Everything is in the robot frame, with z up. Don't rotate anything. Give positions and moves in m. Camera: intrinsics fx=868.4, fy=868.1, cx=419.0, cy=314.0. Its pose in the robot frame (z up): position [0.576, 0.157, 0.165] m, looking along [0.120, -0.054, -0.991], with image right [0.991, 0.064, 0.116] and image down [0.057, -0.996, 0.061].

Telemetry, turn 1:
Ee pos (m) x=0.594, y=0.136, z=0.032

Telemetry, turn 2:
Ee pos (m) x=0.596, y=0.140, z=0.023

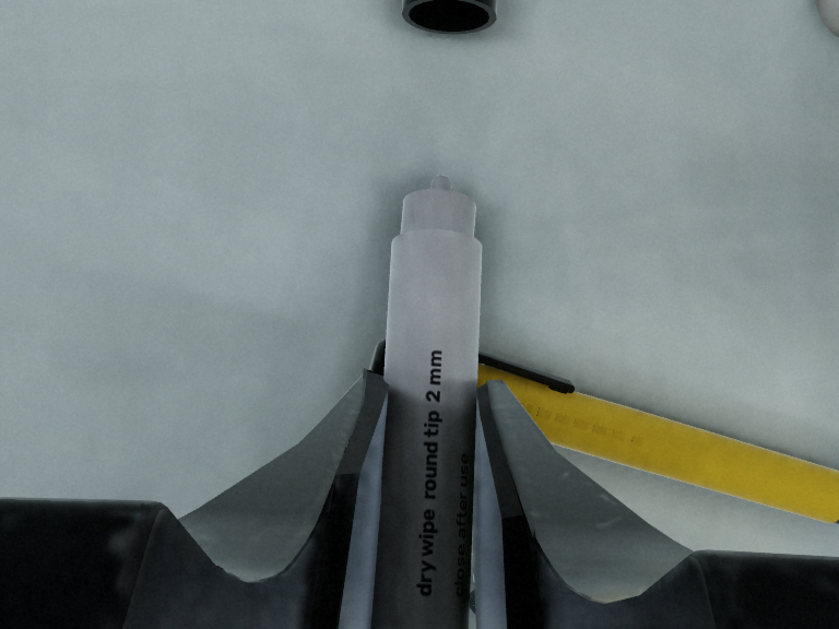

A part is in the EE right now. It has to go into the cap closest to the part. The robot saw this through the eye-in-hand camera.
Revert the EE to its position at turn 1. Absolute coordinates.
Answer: x=0.594, y=0.136, z=0.032
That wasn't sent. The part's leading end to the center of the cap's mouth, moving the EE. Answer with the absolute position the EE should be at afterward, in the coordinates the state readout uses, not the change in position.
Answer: x=0.595, y=0.168, z=0.023
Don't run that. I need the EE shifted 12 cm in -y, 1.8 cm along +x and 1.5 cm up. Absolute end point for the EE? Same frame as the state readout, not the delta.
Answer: x=0.614, y=0.020, z=0.038
